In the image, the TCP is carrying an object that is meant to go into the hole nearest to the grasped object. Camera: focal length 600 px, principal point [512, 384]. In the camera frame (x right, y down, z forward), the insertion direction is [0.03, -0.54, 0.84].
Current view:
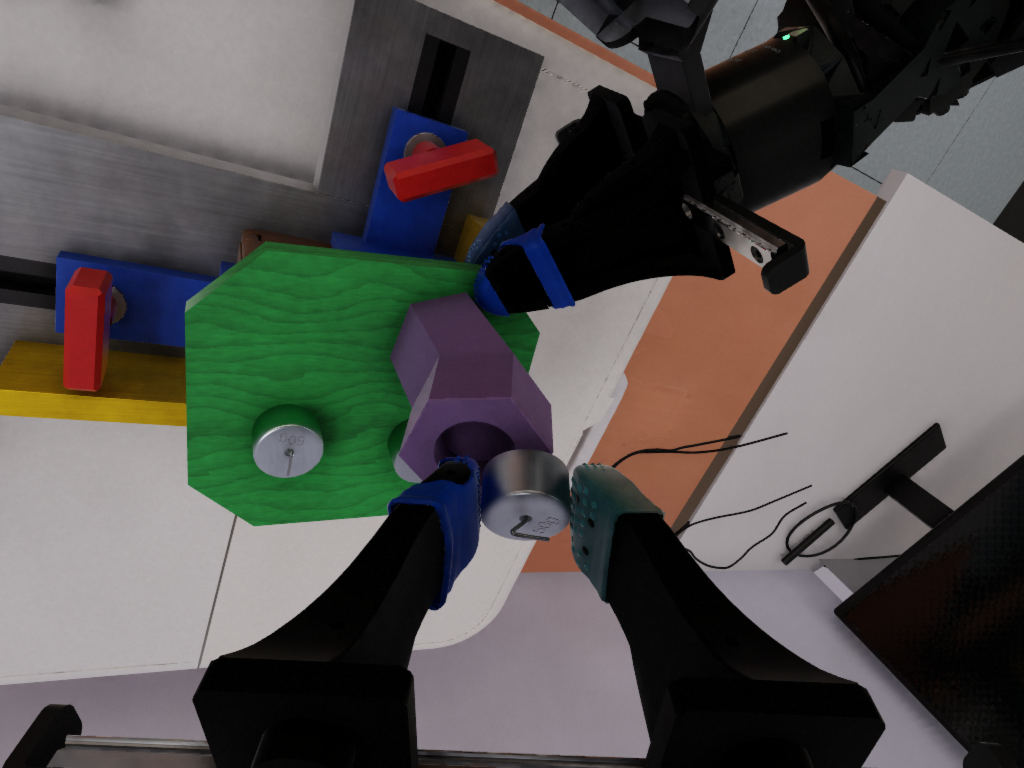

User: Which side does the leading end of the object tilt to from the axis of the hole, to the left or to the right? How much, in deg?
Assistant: left, 1.1°
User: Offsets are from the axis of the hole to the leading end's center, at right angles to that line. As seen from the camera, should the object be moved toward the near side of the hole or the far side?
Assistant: far
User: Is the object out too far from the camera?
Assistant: No
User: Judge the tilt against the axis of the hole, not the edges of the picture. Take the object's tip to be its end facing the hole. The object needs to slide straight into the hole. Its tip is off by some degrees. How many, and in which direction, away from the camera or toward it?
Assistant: 13.3 degrees, toward the camera.
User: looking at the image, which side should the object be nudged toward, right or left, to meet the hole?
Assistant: left
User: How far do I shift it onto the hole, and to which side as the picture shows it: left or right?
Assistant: 15.3 mm to the left
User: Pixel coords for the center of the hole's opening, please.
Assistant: [475, 454]
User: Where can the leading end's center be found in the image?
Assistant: [525, 473]
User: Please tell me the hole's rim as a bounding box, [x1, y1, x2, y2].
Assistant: [433, 421, 516, 486]
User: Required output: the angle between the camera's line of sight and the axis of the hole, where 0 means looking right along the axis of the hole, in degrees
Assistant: 39.9°
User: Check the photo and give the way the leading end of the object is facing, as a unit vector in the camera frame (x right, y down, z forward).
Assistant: [0.02, -0.72, 0.69]
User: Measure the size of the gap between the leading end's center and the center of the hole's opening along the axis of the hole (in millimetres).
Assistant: 10.4 mm
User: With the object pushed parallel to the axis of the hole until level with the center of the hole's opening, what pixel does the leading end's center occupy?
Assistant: [526, 450]
